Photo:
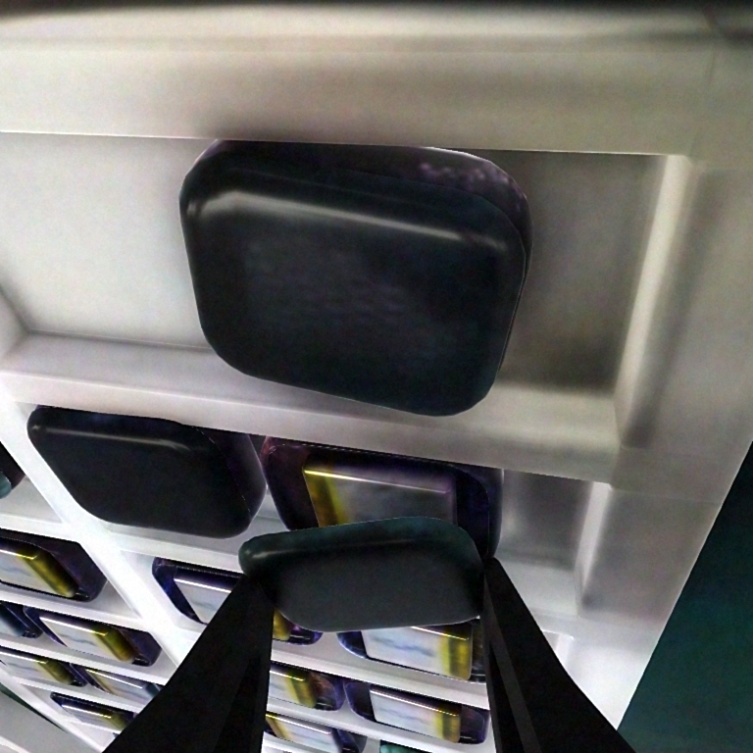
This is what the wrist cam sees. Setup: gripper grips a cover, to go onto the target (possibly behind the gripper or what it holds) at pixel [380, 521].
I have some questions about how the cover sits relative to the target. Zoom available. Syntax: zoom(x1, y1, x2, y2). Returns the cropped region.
zoom(90, 310, 530, 750)
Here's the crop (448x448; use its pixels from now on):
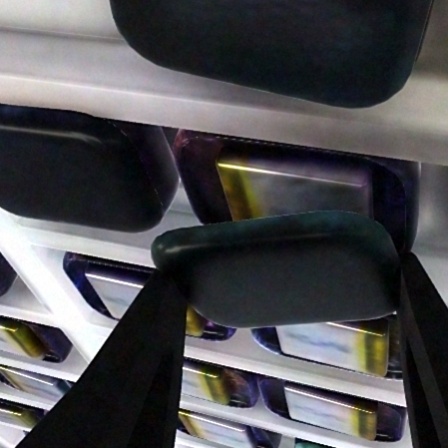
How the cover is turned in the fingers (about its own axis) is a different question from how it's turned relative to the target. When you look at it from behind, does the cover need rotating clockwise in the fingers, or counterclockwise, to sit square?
clockwise
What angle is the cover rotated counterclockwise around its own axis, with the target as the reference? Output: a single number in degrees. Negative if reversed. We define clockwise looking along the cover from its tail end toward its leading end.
12
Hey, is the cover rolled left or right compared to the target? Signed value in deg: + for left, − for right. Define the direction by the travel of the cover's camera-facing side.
12
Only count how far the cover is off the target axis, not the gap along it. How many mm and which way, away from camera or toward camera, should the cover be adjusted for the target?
8.5 mm toward the camera.
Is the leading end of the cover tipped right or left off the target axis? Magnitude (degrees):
Left, 10°
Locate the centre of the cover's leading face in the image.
[282, 270]
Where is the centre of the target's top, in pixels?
[295, 215]
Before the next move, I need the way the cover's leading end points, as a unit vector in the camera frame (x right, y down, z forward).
[0.06, -0.71, 0.70]
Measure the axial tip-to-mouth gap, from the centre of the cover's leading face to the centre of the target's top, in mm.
7.4 mm
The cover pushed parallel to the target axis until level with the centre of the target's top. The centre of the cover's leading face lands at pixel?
[291, 237]
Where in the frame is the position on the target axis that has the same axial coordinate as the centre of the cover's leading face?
[285, 249]
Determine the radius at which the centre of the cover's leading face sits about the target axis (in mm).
8.5 mm
